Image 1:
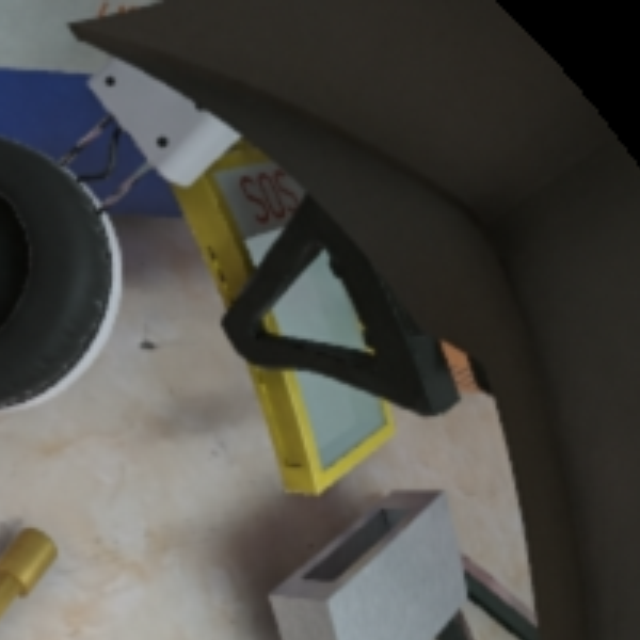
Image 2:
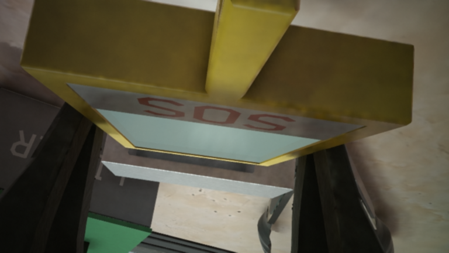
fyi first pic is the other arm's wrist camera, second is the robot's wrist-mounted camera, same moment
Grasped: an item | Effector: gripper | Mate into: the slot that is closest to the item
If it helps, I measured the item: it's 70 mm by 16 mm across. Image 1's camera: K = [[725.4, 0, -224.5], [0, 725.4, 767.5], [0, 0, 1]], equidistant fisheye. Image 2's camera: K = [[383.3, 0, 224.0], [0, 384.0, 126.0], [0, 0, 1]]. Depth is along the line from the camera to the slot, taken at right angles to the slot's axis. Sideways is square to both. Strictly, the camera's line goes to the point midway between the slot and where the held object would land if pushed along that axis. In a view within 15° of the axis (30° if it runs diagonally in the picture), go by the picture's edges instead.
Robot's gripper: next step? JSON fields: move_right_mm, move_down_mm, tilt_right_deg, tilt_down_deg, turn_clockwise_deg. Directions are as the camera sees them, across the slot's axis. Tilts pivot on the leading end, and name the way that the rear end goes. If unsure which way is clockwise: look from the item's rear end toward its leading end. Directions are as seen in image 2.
{"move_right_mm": -1.5, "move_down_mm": -3.1, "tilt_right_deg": 1, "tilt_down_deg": -6, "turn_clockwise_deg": 1}
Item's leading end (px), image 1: (344, 461)
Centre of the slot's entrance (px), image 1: (360, 542)
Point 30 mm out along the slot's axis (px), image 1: (339, 470)
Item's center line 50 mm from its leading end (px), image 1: (308, 334)
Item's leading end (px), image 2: (199, 140)
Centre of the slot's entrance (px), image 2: (193, 149)
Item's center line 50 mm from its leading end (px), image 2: (206, 122)
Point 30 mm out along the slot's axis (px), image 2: (196, 135)
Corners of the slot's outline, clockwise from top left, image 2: (133, 124), (257, 144), (254, 173), (127, 154)
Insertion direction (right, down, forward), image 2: [-0.12, 0.27, 0.96]
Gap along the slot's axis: 33.0 mm
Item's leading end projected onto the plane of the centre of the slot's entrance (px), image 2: (196, 154)
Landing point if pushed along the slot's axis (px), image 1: (368, 540)
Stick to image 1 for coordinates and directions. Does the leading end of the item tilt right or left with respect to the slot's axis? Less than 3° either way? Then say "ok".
Left
